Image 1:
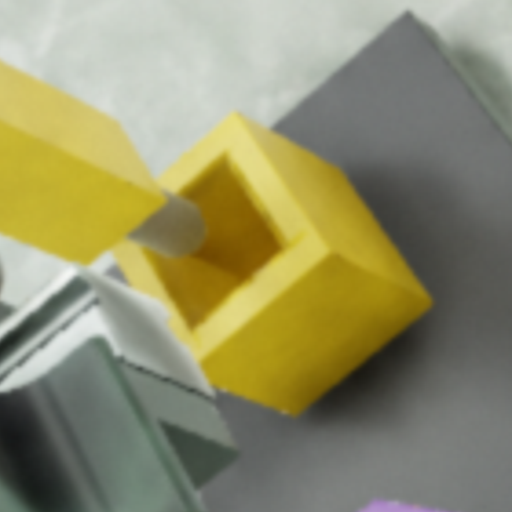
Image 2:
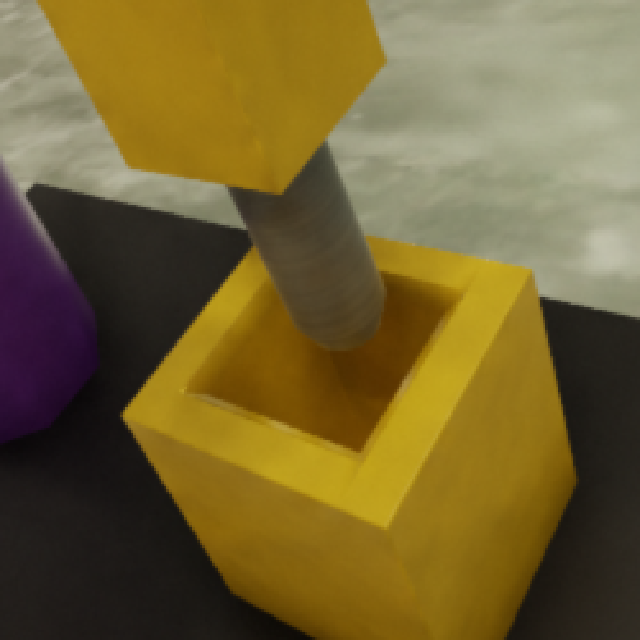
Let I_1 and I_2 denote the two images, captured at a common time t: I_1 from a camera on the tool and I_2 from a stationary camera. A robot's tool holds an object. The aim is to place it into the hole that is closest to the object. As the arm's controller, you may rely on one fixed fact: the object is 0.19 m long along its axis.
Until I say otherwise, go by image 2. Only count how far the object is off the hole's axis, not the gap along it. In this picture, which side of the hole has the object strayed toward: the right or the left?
It has strayed toward the right.
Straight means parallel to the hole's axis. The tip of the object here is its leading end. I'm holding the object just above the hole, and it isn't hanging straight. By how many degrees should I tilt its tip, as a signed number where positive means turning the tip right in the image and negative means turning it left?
-2°
